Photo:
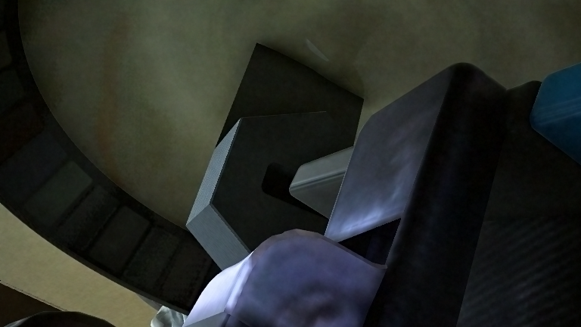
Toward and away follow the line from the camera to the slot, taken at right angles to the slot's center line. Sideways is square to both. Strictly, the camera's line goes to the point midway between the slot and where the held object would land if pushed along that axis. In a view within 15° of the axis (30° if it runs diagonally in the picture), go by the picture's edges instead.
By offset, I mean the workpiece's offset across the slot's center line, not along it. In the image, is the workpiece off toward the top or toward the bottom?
Bottom

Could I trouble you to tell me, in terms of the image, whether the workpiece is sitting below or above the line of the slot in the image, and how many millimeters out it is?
Below, 4.8 mm

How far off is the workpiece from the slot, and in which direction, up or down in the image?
4.8 mm down

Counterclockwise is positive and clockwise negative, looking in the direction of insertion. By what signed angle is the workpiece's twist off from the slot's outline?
-7°

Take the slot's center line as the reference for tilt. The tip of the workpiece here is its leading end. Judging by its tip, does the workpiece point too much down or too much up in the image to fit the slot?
up

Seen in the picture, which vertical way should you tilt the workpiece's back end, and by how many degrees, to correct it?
Up, 8°

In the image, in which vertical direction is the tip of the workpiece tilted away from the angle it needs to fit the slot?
Up

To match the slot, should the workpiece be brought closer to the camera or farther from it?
Farther

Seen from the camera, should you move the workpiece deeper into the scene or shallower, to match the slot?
Deeper
